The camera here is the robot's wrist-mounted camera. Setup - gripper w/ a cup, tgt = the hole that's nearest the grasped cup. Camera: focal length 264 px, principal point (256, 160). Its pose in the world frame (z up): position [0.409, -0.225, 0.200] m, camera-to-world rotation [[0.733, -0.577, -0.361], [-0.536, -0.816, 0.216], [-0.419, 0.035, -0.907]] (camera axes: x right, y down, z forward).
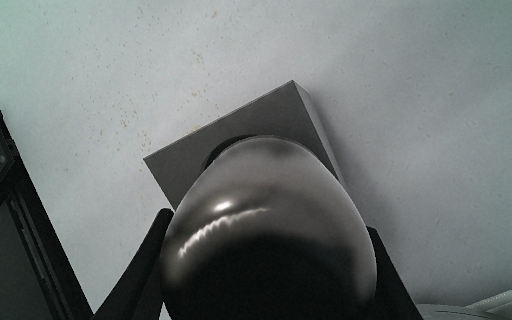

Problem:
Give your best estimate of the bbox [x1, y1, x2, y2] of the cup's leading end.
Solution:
[203, 135, 331, 251]

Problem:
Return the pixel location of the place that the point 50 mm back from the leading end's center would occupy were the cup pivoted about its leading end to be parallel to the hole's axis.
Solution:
(252, 253)

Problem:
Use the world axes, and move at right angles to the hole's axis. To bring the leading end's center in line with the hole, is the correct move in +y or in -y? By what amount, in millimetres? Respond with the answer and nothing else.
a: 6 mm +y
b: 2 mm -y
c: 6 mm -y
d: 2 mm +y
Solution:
d

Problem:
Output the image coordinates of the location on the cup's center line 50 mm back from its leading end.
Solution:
(266, 257)

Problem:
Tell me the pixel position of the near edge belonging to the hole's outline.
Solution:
(270, 137)

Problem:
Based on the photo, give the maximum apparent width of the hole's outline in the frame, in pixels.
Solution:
118 px

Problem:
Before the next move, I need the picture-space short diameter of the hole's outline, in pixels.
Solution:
107 px

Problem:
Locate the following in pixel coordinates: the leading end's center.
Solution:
(266, 197)

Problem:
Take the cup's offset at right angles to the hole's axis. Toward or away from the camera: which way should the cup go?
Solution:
Away from the camera

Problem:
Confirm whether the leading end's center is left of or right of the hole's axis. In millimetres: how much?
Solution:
Right, 8 mm

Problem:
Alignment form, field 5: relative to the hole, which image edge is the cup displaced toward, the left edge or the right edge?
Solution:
Right edge

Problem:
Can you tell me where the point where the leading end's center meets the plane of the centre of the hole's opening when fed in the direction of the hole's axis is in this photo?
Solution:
(269, 184)

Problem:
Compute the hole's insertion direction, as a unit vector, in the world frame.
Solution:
[-0.09, 0.35, -0.93]

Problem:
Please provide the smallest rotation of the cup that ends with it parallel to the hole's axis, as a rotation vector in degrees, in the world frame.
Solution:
[-5, -3, -1]

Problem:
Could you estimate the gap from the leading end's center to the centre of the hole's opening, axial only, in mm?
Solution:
19 mm

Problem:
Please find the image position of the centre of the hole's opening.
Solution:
(253, 192)

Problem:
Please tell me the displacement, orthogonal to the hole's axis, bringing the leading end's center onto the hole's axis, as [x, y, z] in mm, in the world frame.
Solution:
[-11.2, 1.7, 1.7]

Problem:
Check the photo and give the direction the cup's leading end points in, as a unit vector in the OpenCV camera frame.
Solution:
[0.04, -0.30, 0.95]
